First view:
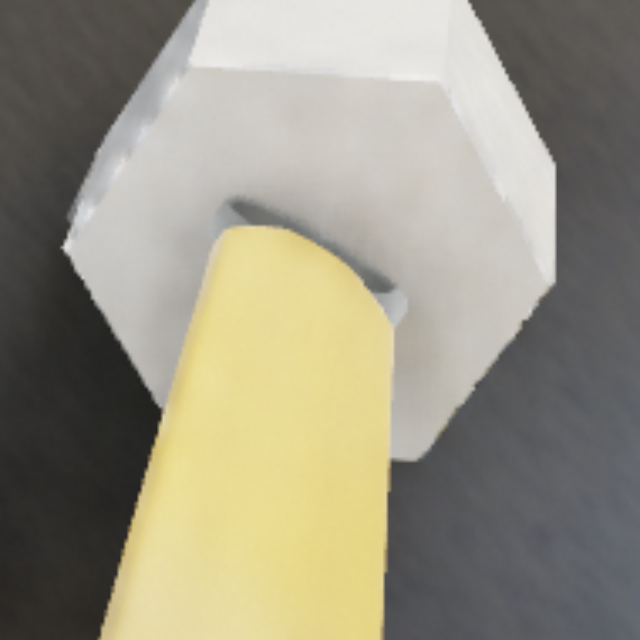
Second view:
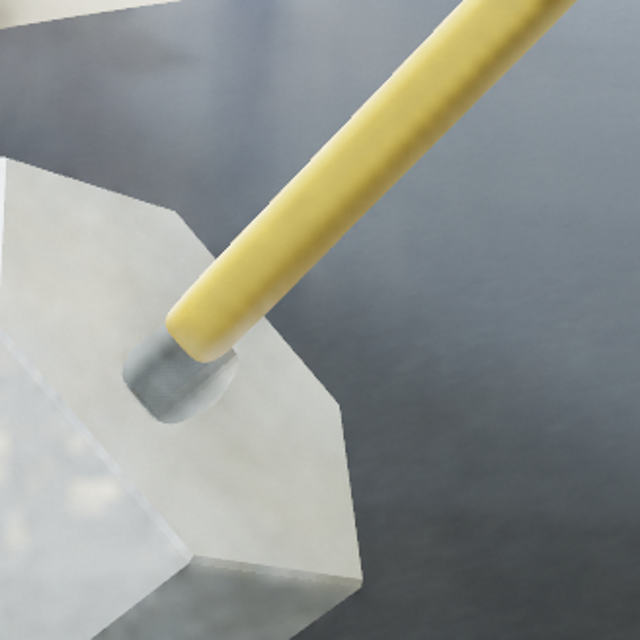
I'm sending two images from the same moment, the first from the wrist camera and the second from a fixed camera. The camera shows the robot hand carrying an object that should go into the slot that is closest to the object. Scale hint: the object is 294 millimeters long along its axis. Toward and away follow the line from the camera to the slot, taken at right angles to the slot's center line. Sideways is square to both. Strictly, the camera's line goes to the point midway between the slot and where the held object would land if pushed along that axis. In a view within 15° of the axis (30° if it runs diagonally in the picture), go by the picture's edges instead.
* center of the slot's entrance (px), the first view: [307, 268]
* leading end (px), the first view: [306, 270]
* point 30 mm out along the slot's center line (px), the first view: [279, 409]
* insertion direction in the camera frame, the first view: [0.07, -0.42, 0.90]
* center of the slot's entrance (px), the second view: [183, 367]
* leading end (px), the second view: [202, 327]
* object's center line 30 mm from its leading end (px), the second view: [452, 87]
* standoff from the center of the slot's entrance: 4.2 mm
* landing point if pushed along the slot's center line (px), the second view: [168, 355]
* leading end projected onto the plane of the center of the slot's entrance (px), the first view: [309, 252]
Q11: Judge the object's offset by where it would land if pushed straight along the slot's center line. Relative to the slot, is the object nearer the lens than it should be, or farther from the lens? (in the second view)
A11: Nearer
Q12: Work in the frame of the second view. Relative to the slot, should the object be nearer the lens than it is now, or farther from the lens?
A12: Farther
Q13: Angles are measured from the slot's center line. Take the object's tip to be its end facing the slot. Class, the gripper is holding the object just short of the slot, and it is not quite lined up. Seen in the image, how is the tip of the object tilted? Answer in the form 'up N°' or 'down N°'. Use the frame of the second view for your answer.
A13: down 3°
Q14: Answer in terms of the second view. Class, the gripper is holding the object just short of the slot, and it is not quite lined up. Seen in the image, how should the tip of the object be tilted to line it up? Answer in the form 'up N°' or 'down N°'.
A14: up 3°
